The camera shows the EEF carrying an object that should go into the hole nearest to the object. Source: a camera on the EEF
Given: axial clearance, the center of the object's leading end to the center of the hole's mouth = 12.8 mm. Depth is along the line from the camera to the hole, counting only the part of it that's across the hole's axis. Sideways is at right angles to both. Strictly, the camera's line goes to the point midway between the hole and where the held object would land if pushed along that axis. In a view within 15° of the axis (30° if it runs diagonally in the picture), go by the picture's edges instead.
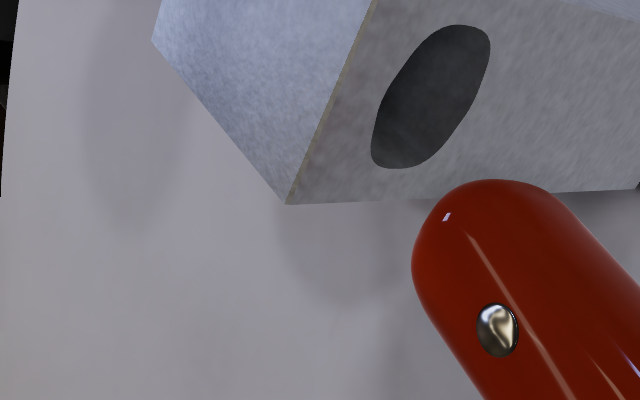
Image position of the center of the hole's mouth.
[430, 101]
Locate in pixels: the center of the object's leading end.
[451, 208]
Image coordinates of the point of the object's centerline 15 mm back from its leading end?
[533, 312]
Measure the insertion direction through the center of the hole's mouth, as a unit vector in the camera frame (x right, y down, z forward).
[-0.53, -0.60, 0.60]
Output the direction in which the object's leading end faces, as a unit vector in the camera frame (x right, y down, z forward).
[-0.40, -0.65, 0.64]
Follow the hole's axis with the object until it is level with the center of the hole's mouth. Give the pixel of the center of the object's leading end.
[383, 144]
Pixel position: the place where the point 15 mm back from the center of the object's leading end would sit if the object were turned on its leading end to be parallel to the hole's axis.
[550, 303]
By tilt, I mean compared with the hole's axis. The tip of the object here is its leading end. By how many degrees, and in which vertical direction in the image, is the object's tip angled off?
6° up
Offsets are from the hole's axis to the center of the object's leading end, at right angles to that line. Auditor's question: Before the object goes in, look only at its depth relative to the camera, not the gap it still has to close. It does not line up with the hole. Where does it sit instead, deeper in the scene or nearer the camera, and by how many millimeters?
Nearer the camera, 1 mm
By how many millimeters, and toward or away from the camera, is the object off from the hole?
1 mm toward the camera.
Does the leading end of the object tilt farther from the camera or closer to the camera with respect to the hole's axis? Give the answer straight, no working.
Farther
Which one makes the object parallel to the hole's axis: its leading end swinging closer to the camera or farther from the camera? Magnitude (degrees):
5° closer
